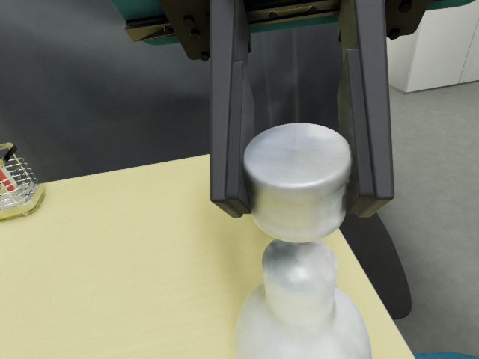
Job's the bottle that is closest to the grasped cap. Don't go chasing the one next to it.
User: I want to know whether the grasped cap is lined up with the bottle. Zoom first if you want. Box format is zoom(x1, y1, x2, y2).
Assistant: zoom(210, 110, 430, 330)
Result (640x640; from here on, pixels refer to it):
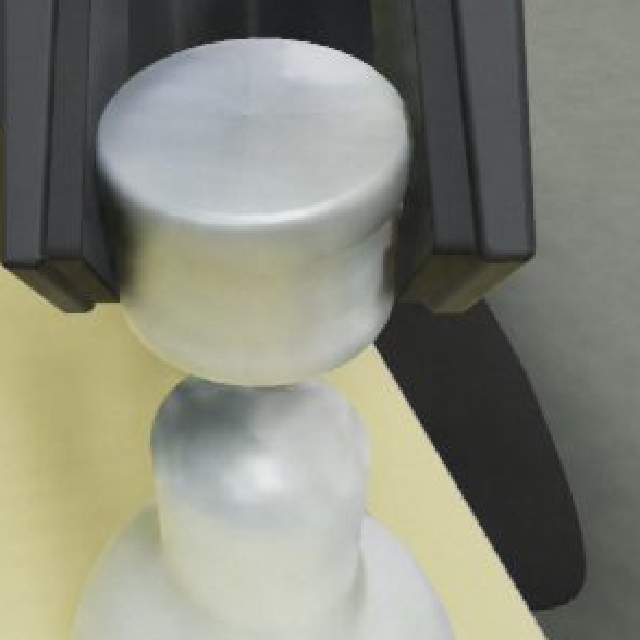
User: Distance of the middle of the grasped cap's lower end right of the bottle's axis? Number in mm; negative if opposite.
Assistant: -0.4
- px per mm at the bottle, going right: 8.1
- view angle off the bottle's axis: 38°
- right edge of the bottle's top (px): (370, 442)
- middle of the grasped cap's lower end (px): (252, 283)
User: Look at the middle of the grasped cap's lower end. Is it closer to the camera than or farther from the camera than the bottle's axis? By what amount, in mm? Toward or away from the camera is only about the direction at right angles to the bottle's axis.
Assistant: 0.1 mm farther
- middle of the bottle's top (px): (257, 437)
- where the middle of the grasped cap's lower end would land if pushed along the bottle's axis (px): (254, 437)
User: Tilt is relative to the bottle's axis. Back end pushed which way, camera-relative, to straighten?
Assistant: Away from the camera.
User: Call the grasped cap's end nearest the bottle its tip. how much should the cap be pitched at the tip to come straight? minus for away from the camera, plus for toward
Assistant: +5°
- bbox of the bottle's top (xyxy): [151, 359, 370, 534]
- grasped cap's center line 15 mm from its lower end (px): (249, 176)
